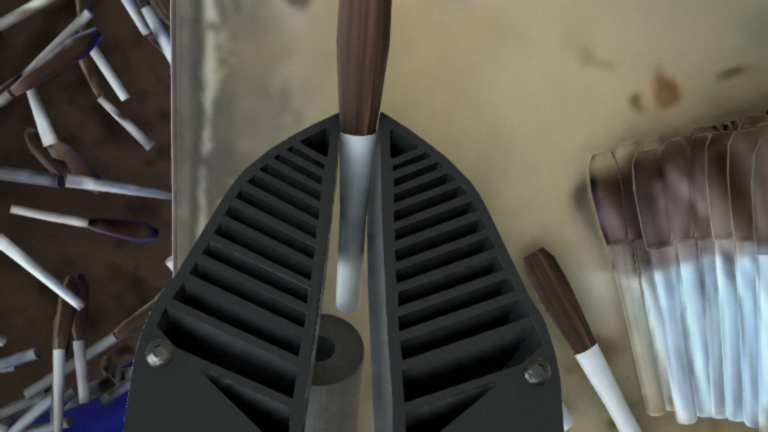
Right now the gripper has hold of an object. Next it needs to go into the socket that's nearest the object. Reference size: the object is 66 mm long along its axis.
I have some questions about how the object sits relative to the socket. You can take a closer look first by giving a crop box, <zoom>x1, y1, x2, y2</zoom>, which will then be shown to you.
<zoom>200, 120, 480, 400</zoom>
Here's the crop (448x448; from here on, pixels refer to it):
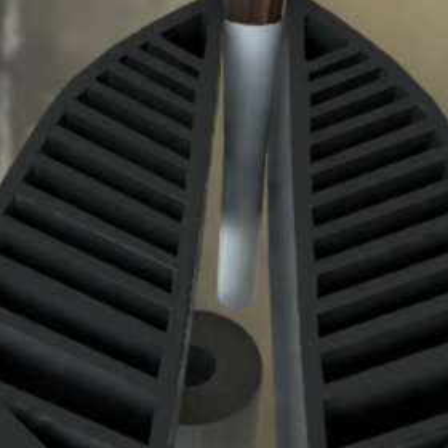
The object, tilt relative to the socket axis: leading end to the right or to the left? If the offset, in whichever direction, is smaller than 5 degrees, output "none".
none
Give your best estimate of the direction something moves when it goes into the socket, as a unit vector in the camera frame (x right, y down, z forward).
[-0.07, 0.71, 0.70]
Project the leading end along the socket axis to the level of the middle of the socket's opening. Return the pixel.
(235, 309)
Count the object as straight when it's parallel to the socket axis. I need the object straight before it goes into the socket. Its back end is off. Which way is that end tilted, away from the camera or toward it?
Away from the camera.
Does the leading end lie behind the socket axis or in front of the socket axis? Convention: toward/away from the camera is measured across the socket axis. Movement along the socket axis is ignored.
behind
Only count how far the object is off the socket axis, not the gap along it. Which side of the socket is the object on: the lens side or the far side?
the far side
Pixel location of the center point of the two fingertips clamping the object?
(248, 70)
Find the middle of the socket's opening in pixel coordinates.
(190, 365)
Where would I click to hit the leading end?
(236, 295)
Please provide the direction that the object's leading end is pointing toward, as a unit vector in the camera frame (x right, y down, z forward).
[-0.06, 0.75, 0.66]
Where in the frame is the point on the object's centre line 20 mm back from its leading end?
(243, 167)
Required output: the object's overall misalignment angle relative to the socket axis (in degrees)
3
